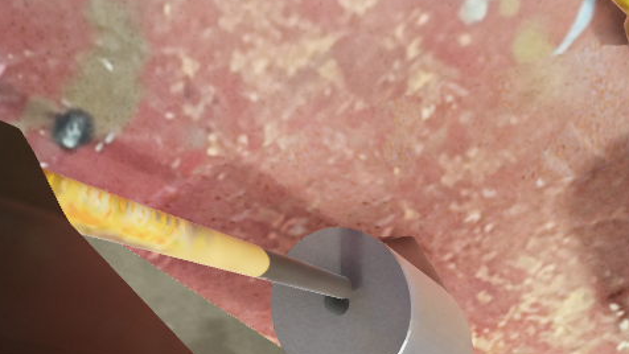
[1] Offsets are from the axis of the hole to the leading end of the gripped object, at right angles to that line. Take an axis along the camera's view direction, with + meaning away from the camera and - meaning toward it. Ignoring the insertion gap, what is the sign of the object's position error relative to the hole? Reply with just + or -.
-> -
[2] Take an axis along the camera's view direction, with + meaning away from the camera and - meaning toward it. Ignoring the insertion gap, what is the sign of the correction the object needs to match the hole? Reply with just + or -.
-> +
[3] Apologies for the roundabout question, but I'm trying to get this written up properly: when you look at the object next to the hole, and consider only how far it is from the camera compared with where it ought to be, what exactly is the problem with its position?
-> It's too close to the camera
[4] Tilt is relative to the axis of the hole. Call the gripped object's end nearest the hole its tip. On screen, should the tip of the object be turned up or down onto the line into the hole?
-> down
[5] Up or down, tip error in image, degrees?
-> Up 7°
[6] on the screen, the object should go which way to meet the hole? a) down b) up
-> a
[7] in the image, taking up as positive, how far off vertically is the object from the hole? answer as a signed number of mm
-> +4.9 mm
